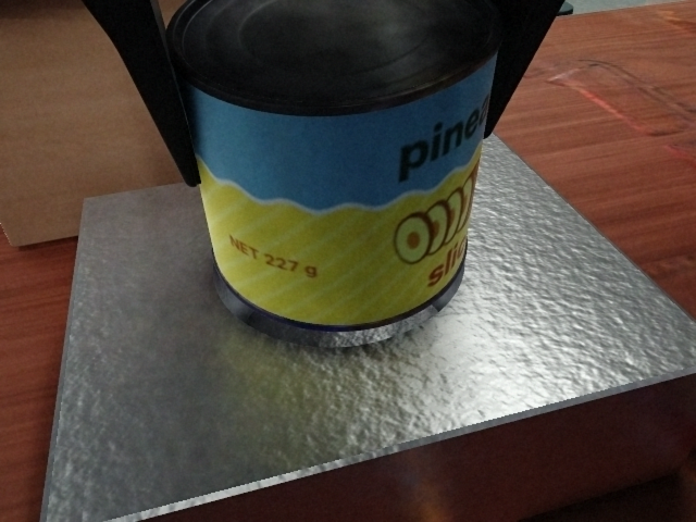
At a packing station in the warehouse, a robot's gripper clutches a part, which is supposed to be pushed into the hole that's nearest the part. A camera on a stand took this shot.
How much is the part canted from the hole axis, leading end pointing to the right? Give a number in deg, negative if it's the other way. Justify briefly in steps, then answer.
Leading end at (339, 233)
50 mm back along its center line: (336, 44)
If it were straight, that would be at (329, 34)
The difference has a component of 5.9 px to the right
At about 4.98 px/mm, that's 5.9 / 4.98 = 1.2 mm
Its top leans asin(1.2 / 50) = 1° that way, so its leading end points to the left
So: -1
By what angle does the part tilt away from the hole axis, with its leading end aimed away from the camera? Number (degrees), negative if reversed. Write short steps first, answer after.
Leading end at (339, 233)
50 mm back along its center line: (336, 44)
If it were straight, that would be at (329, 34)
The difference has a component of 8.6 px nearer to the camera
At about 1.62 px/mm, that's 8.6 / 1.62 = 5.3 mm
Its top leans asin(5.3 / 50) = 6° that way, so its leading end points further from the camera
So: 6
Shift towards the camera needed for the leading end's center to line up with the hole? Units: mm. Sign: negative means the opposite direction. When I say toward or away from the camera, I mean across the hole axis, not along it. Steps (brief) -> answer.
Leading end at (339, 233), hole at (338, 255)
Gap along the axis ≈ 6.9 mm
Pushed straight in, it lands at (340, 255)
Its miss has a component of 0.3 px further from the camera
Scale that way ≈ 2.32 px/mm
Offset = 0.3 / 2.32 = 0.1 mm
So: 0.1
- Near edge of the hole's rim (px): (343, 347)
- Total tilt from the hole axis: 6°
